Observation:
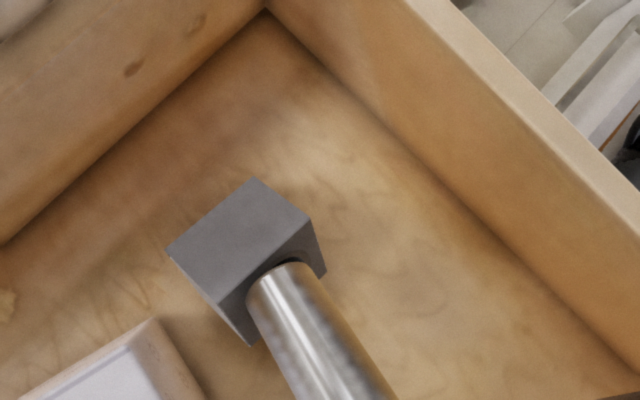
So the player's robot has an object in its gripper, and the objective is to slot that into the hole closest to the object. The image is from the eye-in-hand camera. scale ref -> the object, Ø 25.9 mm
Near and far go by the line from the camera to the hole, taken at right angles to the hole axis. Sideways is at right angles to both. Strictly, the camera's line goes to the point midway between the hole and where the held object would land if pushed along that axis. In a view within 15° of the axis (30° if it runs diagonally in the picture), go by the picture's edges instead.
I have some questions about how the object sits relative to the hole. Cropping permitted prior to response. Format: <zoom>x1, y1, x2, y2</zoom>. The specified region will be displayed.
<zoom>110, 90, 420, 400</zoom>
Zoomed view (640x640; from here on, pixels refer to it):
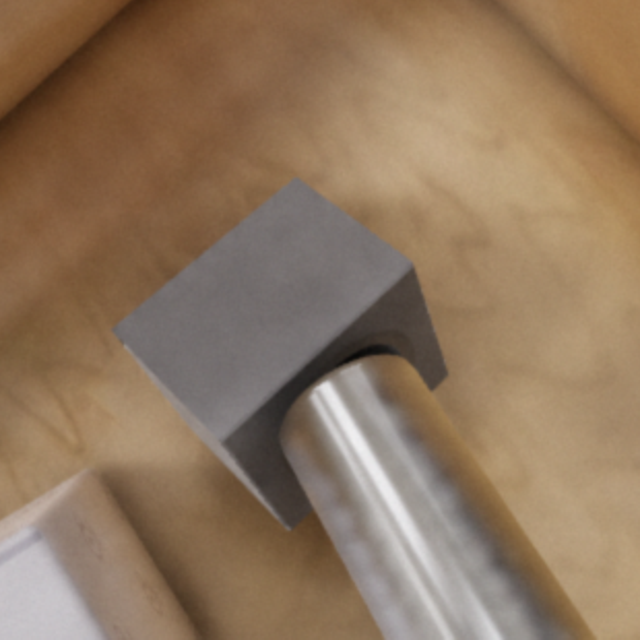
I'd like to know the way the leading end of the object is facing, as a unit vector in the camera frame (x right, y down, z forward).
[-0.51, -0.67, 0.54]
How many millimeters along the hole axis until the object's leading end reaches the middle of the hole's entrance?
6.1 mm
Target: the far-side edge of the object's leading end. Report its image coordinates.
(370, 423)
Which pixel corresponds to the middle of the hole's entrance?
(350, 404)
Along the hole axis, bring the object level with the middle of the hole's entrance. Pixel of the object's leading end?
(321, 381)
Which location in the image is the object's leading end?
(344, 401)
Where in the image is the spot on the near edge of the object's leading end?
(315, 376)
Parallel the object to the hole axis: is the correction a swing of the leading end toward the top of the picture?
No
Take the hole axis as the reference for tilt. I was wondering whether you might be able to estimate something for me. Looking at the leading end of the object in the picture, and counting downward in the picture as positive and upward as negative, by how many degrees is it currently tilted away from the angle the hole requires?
-15°
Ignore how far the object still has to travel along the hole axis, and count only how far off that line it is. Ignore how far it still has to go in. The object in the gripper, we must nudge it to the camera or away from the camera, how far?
Away from the camera, 13.2 mm.
